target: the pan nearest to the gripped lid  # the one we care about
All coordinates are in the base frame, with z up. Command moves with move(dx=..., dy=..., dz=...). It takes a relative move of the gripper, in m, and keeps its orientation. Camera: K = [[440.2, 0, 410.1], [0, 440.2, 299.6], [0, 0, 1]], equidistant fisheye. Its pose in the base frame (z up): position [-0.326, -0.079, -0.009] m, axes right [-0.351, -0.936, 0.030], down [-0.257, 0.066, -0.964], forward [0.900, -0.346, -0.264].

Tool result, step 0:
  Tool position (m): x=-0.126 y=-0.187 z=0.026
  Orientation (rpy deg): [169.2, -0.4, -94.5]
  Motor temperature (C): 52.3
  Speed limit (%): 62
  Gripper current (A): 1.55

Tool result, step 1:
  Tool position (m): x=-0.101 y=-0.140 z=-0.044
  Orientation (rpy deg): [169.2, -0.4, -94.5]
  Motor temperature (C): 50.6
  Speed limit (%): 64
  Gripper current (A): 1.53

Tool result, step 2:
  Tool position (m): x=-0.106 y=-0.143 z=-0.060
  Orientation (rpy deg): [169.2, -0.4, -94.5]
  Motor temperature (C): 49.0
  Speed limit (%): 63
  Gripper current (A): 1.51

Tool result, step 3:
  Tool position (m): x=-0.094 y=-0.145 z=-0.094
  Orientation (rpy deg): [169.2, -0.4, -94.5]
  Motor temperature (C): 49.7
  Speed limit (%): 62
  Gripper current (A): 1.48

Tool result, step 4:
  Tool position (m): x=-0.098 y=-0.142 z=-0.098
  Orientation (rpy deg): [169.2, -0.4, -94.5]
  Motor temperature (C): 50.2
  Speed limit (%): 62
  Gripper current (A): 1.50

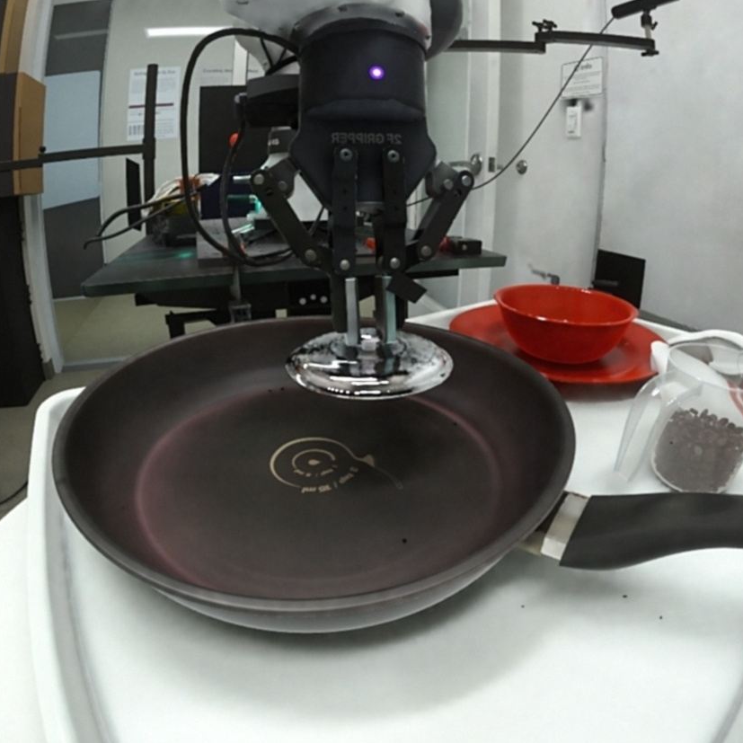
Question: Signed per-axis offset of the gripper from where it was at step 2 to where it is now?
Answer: x=0.008 y=0.001 z=-0.038

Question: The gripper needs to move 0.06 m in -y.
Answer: move(dx=0.000, dy=-0.060, dz=0.000)
